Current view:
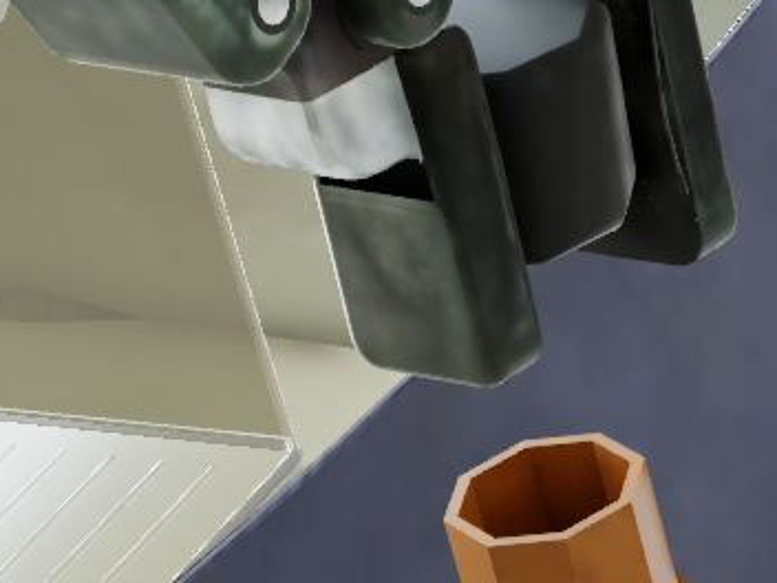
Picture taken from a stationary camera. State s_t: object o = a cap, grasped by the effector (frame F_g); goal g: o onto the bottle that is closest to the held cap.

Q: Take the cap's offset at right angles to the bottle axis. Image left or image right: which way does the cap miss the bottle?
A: Image right
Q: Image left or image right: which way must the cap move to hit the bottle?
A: Image left
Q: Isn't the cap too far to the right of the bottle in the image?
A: Yes
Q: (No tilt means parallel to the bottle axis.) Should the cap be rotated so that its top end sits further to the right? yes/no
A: no
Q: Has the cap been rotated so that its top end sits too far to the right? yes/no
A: yes
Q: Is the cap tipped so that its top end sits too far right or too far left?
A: right
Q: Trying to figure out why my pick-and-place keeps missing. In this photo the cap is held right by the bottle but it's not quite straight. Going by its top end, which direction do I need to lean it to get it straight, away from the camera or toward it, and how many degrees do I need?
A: Toward the camera, 3°
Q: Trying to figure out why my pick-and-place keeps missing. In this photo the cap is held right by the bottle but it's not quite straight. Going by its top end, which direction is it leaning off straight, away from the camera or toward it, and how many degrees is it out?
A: Away from the camera, 3°
